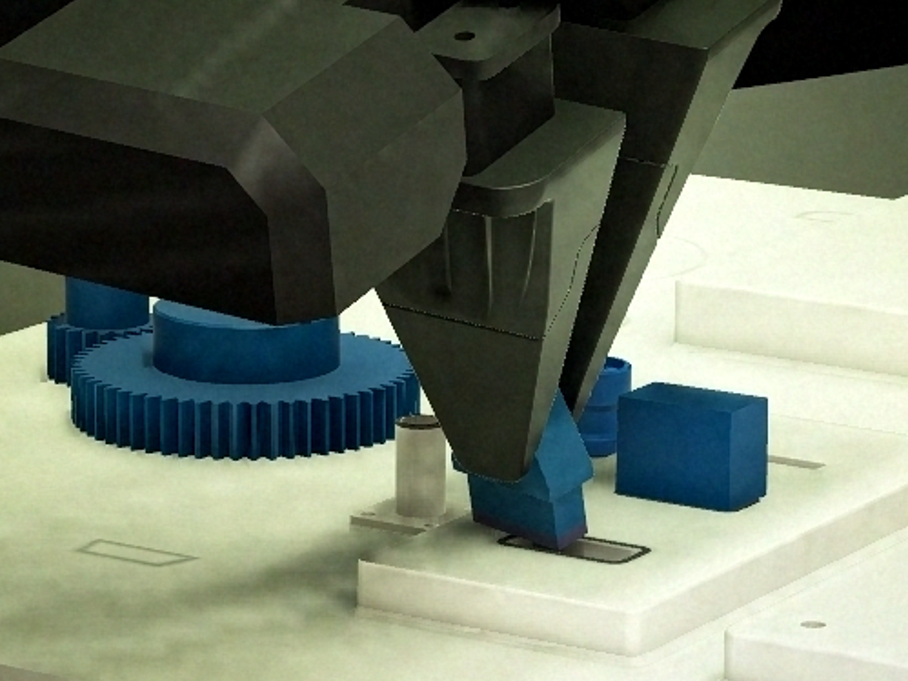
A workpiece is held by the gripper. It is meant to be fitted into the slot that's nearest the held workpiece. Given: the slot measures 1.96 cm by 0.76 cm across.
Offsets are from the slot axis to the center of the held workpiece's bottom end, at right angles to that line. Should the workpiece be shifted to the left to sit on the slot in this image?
No
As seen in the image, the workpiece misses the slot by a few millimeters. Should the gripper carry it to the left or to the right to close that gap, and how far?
To the right, 7 mm
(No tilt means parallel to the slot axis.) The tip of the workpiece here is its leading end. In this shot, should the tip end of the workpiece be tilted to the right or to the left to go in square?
It should be tilted to the left.
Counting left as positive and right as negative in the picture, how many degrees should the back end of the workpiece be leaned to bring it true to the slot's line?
-7°
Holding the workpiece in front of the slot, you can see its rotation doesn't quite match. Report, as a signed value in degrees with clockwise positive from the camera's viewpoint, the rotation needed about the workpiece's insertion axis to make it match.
-12 degrees
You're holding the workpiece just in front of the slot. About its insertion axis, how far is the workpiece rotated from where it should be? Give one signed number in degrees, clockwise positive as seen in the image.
+12°
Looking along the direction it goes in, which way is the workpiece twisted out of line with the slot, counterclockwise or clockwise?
It's twisted 12° clockwise out of line.
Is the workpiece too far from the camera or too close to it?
Too far from the camera, by 5 mm.
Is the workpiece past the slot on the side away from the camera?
Yes
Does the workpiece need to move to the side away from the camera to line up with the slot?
No
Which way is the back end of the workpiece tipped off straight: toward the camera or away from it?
The back end is tipped toward the camera.
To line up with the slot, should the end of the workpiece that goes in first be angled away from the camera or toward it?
toward
